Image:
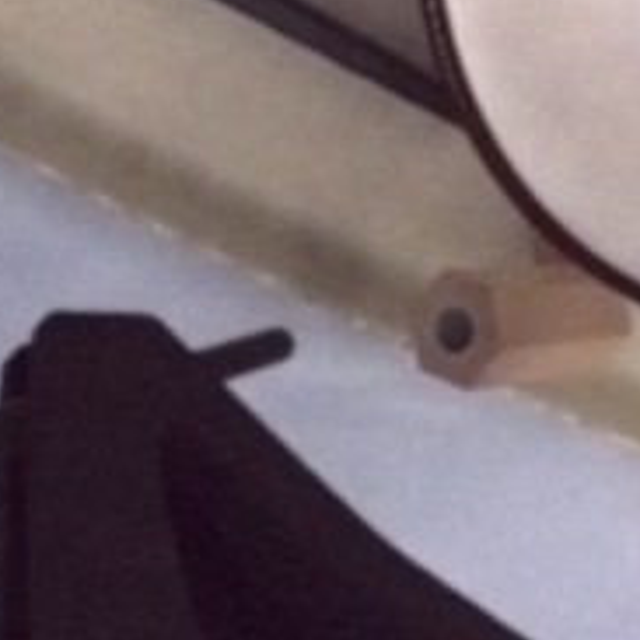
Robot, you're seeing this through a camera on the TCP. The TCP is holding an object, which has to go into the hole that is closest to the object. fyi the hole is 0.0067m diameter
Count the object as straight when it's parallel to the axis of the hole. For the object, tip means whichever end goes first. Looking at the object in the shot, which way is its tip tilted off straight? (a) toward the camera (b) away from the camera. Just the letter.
b
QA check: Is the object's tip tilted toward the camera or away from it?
The tip is tilted 7° away from the camera.
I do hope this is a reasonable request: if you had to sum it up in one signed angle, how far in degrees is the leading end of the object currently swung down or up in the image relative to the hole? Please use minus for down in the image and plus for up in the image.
+9°
